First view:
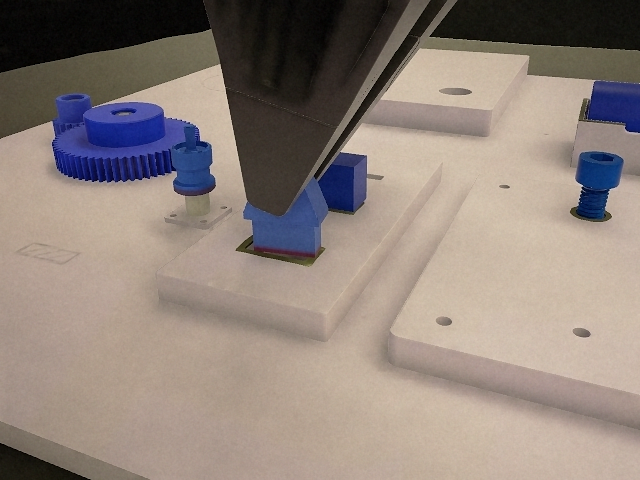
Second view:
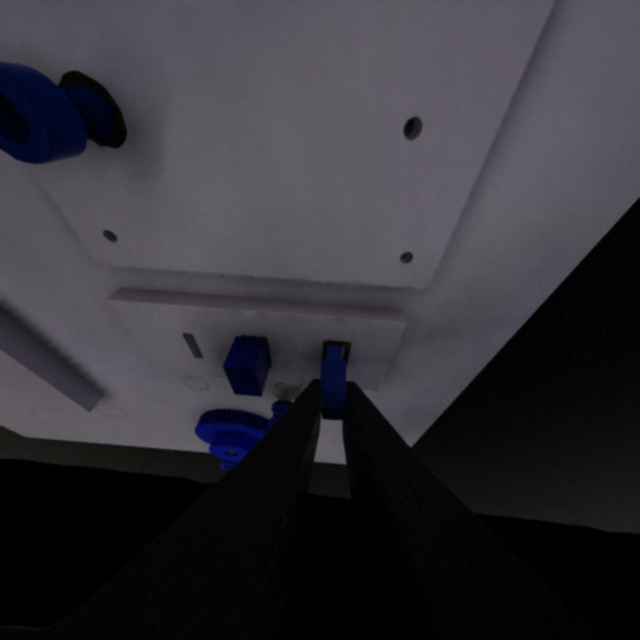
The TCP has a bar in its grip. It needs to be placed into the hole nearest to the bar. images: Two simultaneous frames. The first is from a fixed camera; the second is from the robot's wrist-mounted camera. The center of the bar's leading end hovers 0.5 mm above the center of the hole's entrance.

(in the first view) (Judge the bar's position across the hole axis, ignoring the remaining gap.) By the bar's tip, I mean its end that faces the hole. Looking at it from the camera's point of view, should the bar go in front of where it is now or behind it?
behind

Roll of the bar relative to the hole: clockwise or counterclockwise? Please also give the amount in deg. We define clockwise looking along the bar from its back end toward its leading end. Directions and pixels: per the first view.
counterclockwise, 8 deg

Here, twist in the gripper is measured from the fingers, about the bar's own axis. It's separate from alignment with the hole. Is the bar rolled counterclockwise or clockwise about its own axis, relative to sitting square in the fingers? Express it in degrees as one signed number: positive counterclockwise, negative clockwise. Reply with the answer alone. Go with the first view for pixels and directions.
7

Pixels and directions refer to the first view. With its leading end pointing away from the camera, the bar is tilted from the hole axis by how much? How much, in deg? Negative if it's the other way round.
-1
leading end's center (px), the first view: (287, 249)
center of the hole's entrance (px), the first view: (279, 248)
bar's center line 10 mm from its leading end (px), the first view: (286, 216)
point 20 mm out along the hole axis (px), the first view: (276, 183)
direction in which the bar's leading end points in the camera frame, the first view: [0.02, 0.90, 0.44]
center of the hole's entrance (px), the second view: (334, 358)
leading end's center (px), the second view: (335, 356)
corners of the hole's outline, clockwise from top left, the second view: (328, 344), (345, 345), (340, 371), (325, 370)
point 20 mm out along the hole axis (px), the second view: (334, 400)
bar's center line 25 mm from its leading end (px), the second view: (333, 411)
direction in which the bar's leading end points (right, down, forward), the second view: [0.07, -0.69, 0.72]
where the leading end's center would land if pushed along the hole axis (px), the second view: (335, 355)
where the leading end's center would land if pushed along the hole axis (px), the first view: (287, 250)

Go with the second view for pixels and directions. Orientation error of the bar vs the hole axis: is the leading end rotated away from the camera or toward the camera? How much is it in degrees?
toward, 1 deg

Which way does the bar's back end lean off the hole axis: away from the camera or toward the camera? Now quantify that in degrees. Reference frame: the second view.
away, 1 deg
